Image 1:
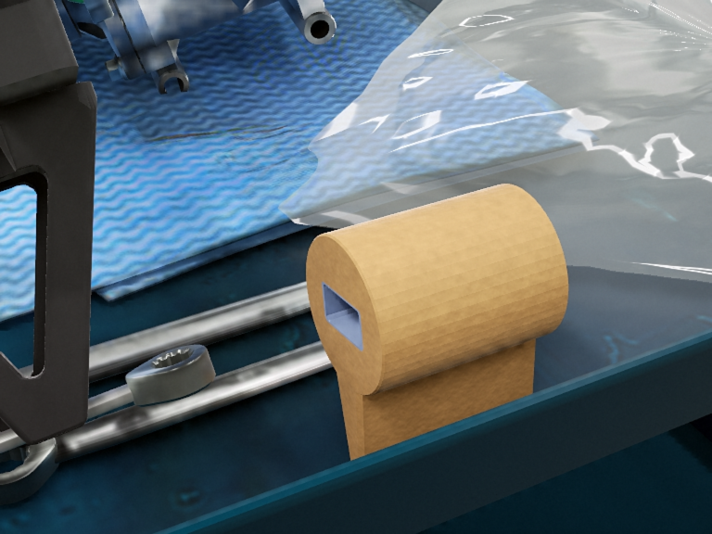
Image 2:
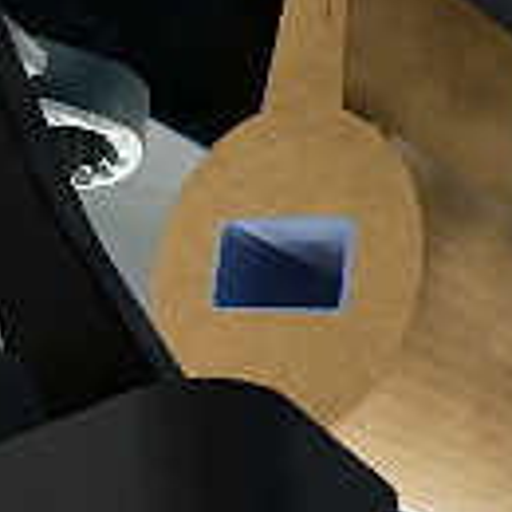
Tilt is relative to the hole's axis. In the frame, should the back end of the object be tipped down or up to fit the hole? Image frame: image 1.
up
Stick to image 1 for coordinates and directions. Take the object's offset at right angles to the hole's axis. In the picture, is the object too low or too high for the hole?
It's too low in the picture.
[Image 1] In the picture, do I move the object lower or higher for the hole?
Move it higher in the picture.
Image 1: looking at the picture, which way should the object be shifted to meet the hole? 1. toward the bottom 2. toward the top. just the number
2
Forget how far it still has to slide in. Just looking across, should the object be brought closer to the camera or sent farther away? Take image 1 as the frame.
closer
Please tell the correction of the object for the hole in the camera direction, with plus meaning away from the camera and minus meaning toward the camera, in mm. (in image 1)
-2 mm
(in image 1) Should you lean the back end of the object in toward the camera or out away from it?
toward
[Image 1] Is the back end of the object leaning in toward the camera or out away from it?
away
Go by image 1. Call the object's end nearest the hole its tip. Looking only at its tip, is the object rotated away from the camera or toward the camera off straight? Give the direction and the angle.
Toward the camera, 8°
